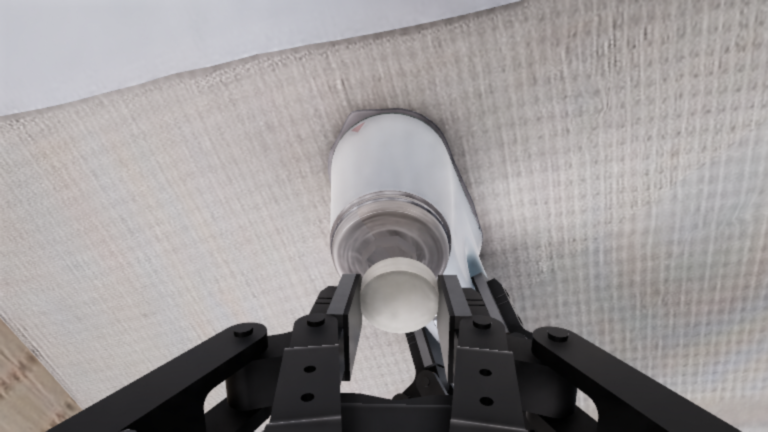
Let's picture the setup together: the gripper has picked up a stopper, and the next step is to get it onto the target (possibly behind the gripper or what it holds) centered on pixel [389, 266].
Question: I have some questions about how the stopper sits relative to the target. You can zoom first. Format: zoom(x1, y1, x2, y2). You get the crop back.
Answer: zoom(330, 210, 470, 350)
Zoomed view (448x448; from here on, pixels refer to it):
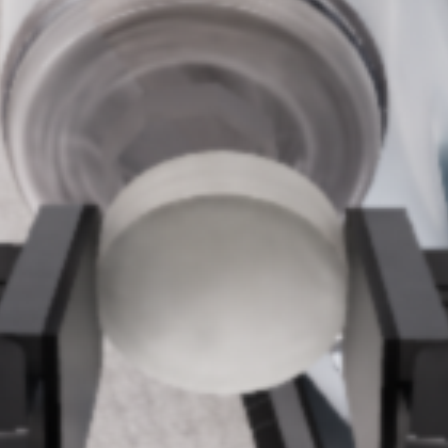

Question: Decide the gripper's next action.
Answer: Shift the stopper 4.0 mm left and 2.4 mm away from the camera. Then slide it straight on.

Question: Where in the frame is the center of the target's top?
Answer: (191, 181)

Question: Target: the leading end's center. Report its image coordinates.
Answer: (221, 255)

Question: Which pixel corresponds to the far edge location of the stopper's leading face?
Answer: (220, 349)

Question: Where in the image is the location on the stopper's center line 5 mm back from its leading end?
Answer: (221, 281)

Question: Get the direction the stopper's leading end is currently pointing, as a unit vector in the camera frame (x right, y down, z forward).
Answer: [0.03, -0.48, 0.88]

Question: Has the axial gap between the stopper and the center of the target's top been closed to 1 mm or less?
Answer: no

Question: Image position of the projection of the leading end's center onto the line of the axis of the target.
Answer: (189, 270)

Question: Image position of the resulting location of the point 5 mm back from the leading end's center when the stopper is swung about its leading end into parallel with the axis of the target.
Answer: (221, 282)

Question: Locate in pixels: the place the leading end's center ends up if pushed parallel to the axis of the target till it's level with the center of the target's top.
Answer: (221, 166)
